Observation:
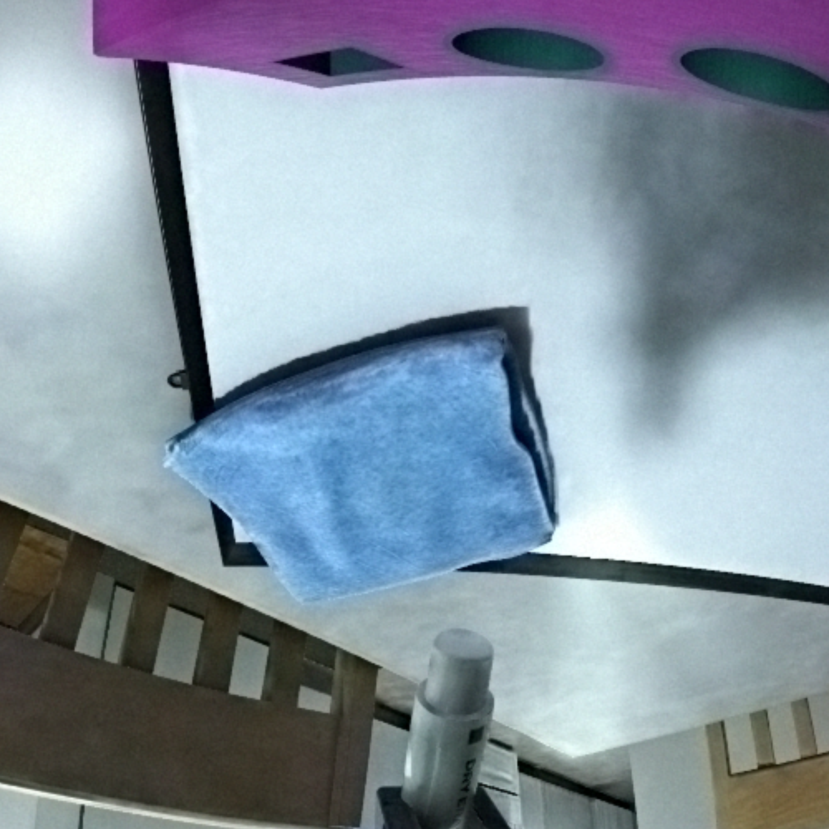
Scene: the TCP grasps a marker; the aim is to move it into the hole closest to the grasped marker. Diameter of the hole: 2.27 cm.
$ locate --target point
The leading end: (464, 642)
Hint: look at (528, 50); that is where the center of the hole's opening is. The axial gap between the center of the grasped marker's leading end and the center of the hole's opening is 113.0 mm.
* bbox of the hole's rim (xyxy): [452, 27, 604, 70]
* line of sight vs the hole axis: 73 deg
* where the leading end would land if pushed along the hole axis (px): (526, 49)
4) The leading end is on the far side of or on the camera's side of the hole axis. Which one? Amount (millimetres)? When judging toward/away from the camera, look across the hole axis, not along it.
0 mm
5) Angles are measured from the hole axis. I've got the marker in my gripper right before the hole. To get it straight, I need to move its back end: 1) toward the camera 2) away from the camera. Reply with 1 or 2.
2
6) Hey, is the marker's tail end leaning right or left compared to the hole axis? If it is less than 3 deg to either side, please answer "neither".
neither
